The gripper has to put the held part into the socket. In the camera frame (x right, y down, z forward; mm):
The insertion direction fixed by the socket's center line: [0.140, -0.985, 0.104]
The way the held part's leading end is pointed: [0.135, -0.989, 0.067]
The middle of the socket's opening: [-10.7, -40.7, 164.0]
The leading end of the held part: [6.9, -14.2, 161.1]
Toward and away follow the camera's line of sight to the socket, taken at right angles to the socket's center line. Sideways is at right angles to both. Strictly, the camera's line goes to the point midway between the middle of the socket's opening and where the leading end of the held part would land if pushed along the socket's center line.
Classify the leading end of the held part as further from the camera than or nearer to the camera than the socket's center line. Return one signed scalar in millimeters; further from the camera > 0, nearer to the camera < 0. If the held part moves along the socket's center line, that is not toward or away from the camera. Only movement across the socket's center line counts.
-1.2
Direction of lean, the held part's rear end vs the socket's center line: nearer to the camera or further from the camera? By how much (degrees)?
2° further
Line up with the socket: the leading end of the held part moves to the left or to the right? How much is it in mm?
21.1 mm left
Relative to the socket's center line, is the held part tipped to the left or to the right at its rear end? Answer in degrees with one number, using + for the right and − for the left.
0
